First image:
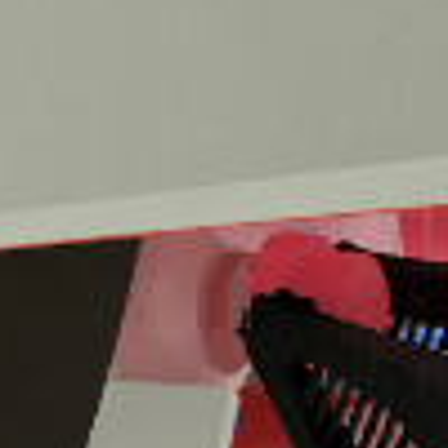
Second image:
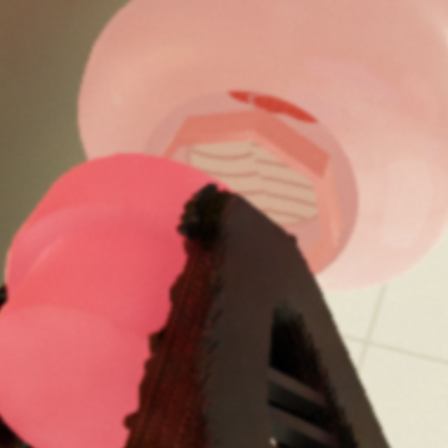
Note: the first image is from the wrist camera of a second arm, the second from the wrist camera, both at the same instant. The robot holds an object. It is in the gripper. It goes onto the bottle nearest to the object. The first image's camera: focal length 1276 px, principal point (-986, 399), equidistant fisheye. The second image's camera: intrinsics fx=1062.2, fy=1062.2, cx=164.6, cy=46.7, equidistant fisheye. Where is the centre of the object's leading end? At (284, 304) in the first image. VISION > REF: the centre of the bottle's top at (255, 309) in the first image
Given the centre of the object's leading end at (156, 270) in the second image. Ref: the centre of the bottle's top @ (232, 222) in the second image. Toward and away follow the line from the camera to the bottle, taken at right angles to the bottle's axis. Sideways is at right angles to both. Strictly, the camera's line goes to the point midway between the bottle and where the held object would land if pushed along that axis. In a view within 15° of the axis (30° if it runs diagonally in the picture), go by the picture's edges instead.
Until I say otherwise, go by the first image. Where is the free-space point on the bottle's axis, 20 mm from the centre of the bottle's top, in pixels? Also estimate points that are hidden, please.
(314, 310)
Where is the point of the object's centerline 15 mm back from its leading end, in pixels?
(328, 310)
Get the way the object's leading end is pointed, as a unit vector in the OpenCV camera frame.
[0.04, -0.14, 0.99]
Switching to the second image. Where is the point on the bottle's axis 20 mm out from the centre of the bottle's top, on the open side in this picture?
(198, 295)
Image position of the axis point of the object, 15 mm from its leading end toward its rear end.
(117, 338)
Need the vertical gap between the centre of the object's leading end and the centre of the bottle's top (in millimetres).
14.5
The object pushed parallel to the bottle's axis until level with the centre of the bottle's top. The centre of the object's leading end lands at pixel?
(184, 219)
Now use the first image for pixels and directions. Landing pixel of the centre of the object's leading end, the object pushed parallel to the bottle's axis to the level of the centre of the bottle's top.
(241, 303)
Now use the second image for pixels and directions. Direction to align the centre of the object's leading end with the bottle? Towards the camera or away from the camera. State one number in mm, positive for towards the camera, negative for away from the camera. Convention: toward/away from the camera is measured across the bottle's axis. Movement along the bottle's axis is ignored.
3.3
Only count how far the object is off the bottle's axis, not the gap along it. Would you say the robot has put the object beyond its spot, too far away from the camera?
Yes
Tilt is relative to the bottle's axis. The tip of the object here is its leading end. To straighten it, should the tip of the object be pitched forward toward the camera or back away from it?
The tip should be pitched back away from the camera.
